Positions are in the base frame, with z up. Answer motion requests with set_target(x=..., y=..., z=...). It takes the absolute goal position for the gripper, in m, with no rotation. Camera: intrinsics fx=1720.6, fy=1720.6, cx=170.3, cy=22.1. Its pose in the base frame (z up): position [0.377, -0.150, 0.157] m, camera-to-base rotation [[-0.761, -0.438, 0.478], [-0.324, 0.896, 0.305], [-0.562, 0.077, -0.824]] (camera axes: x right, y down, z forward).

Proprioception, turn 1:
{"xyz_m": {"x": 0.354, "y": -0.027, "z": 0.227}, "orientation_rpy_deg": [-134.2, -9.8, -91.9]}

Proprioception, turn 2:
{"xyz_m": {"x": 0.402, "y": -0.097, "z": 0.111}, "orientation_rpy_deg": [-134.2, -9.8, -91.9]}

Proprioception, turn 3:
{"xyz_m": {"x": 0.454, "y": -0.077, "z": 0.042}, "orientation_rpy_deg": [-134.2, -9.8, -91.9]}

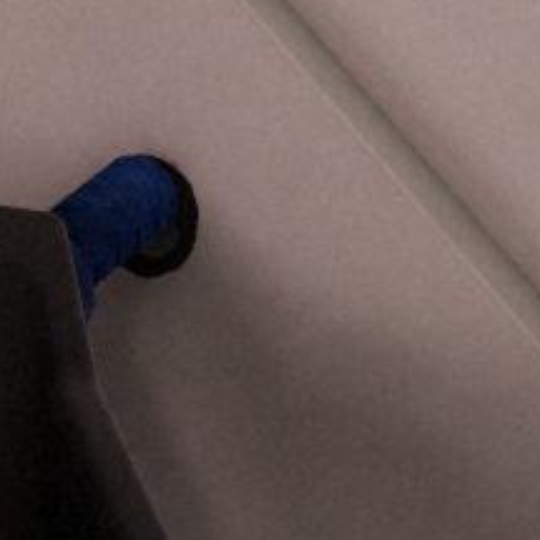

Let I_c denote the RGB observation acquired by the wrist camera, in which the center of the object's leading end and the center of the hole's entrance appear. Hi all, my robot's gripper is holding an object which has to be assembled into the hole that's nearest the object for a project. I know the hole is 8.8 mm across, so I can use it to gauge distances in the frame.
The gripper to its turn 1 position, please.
set_target(x=0.354, y=-0.027, z=0.227)
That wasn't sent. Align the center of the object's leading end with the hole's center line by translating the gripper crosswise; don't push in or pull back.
set_target(x=0.454, y=-0.074, z=0.042)
